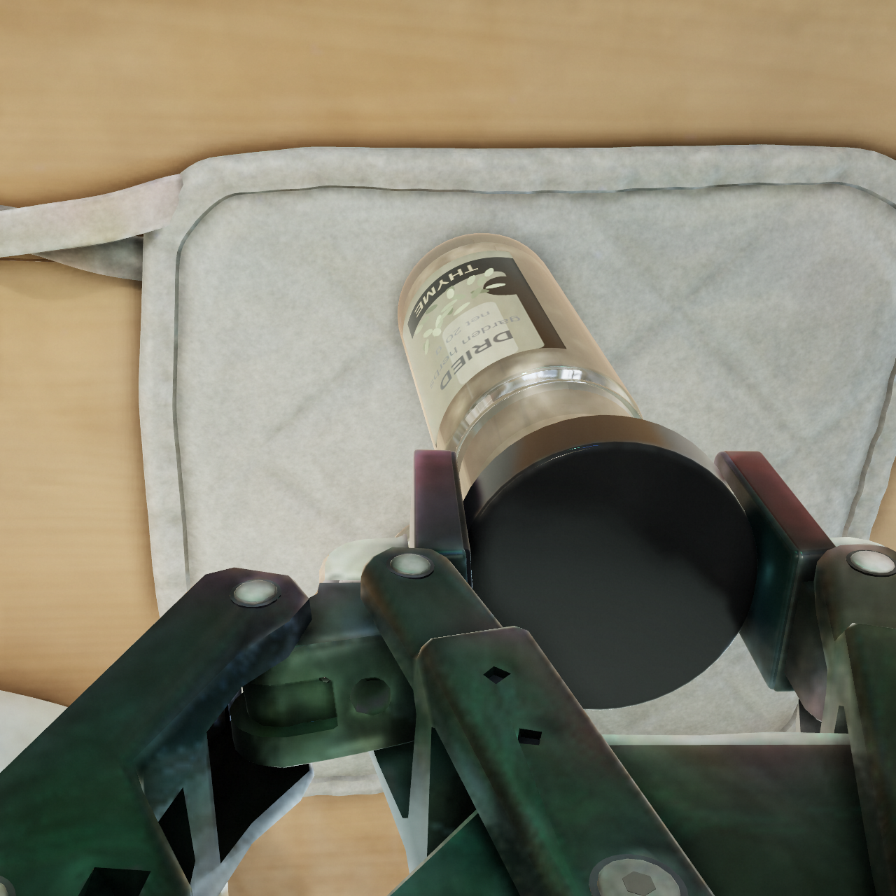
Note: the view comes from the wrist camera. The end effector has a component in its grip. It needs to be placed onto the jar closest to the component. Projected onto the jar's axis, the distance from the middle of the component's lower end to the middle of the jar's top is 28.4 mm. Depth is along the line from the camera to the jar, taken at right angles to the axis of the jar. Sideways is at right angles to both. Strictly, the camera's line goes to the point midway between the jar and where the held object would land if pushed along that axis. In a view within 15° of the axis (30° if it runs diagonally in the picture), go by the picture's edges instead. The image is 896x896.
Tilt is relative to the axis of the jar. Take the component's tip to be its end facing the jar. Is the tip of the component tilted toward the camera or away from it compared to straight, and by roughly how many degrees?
Away from the camera, 11°

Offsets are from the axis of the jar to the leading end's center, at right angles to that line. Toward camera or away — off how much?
11.1 mm toward the camera.

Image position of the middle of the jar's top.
(565, 501)

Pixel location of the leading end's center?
(595, 549)

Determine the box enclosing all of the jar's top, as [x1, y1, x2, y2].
[467, 413, 661, 581]

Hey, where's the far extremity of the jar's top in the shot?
(598, 570)

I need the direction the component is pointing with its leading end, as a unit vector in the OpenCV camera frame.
[-0.03, -0.37, 0.93]

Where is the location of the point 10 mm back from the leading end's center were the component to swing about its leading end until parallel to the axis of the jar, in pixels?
(614, 590)

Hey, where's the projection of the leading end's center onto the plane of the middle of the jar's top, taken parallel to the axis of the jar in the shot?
(549, 452)

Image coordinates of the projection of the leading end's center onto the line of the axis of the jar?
(612, 601)
